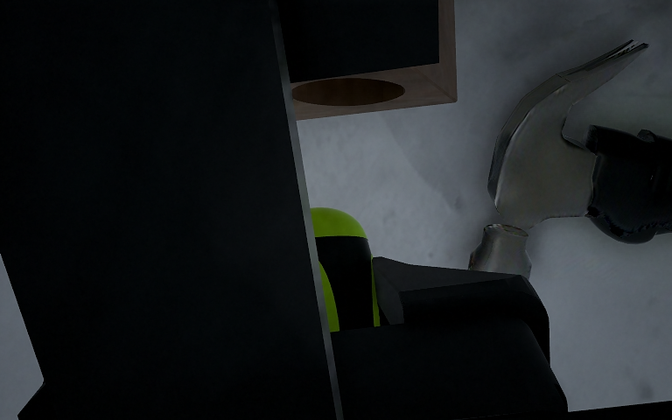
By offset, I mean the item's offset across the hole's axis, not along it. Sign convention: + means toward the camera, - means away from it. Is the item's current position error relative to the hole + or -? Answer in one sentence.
The error is -.

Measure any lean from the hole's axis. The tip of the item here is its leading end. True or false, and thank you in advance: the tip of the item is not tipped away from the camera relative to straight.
False

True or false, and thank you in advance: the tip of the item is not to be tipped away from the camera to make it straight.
True

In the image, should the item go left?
No

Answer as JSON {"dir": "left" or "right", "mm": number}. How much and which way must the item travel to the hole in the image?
{"dir": "right", "mm": 8.9}

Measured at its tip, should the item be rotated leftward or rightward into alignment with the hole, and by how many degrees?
Rightward, 4°

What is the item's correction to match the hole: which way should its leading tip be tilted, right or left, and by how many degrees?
Right, 4 degrees

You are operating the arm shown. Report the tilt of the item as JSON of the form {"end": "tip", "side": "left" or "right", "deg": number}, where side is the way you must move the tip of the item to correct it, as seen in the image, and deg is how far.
{"end": "tip", "side": "right", "deg": 4}
